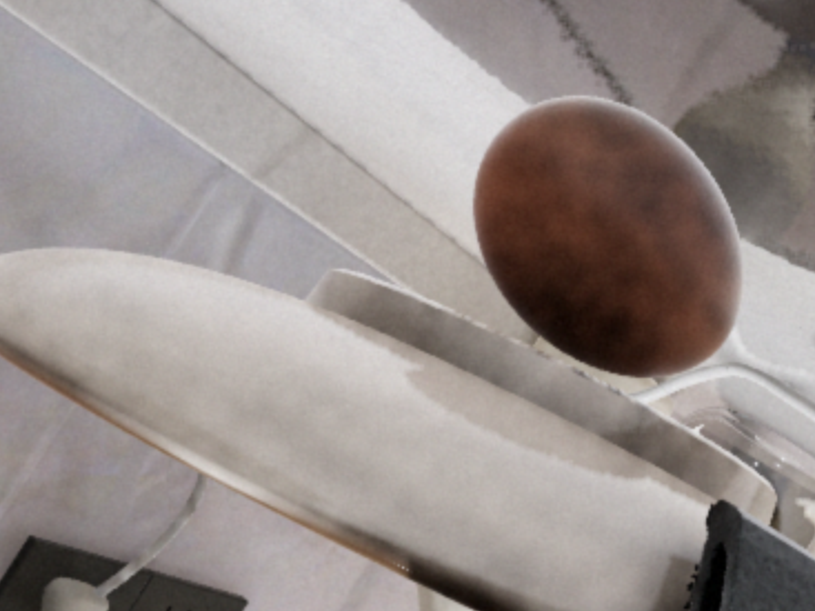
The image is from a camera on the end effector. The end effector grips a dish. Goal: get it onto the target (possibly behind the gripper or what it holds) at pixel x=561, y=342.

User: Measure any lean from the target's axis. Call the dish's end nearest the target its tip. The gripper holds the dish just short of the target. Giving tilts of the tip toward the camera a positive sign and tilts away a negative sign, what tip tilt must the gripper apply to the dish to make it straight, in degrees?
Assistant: +3°

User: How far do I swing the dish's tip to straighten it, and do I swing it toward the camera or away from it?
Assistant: 3°, toward the camera

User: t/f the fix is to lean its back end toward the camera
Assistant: false

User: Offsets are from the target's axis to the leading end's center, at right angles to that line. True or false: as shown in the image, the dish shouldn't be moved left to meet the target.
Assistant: False

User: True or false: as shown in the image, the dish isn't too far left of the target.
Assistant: True

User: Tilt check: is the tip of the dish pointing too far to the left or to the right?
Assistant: left
